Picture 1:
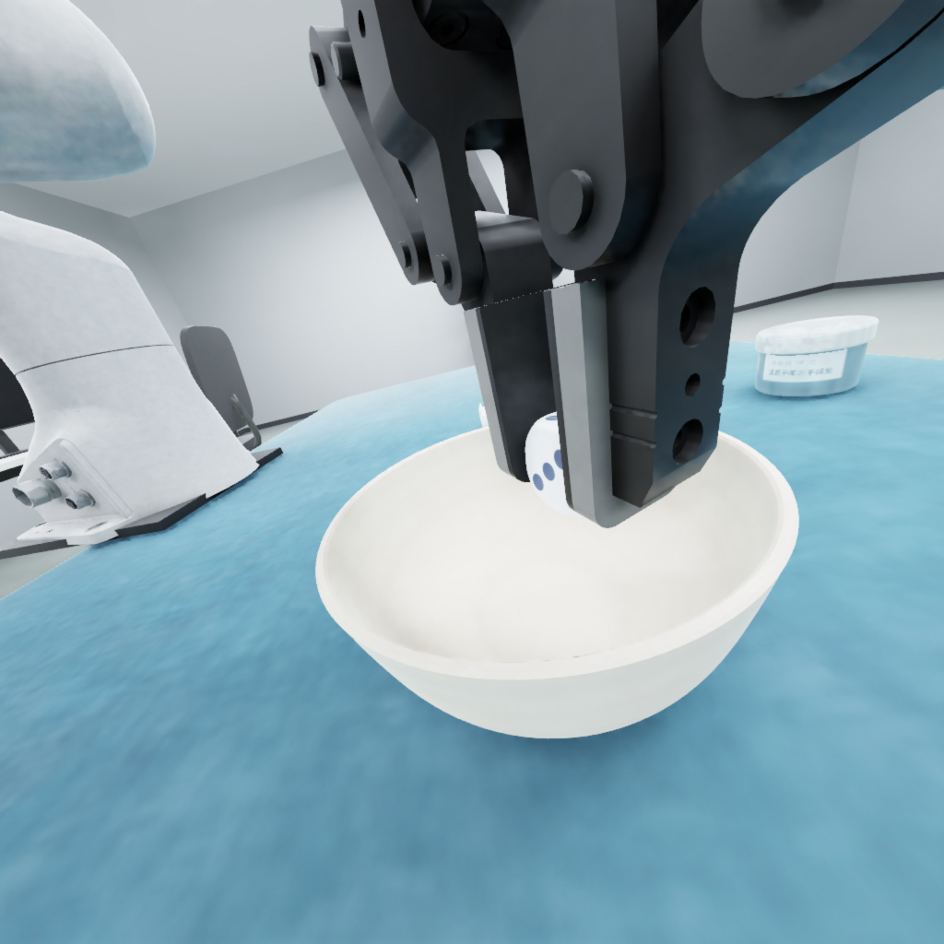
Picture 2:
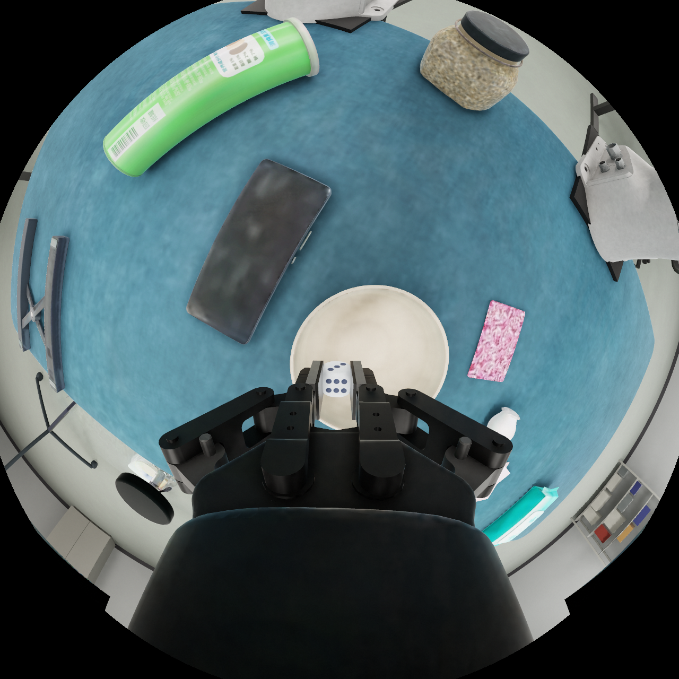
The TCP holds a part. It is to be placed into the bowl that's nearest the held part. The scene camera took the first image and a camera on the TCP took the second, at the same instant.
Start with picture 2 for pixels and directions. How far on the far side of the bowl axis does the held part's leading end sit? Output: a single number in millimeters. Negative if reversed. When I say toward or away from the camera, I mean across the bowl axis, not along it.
-6.0
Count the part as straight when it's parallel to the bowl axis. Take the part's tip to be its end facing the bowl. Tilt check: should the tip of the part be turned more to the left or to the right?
left
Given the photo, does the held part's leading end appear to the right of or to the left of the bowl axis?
left
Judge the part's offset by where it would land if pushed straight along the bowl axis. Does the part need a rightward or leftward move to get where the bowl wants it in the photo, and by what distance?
Rightward, 25.0 mm
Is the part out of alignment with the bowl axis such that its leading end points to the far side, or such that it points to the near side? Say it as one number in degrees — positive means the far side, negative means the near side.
-5
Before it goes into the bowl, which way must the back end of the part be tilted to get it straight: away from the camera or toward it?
The back end must be tilted 5° toward the camera.
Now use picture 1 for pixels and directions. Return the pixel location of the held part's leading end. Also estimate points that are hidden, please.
(583, 497)
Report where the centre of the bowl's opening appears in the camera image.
(520, 478)
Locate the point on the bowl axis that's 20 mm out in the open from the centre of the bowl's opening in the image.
(506, 412)
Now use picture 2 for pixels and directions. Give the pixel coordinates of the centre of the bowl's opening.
(373, 369)
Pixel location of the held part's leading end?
(336, 372)
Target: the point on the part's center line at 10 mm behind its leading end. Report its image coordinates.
(336, 379)
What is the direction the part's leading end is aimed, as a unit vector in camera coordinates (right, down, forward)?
[-0.02, -0.36, 0.93]
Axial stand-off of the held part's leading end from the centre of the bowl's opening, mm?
4.0 mm
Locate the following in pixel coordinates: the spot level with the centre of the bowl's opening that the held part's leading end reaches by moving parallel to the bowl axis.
(336, 369)
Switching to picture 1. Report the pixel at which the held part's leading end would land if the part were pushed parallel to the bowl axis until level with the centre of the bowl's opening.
(585, 512)
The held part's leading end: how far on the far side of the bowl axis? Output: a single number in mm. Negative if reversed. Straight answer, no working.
-21.2
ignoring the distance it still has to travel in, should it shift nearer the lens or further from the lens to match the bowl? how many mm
further from the lens, 21.2 mm
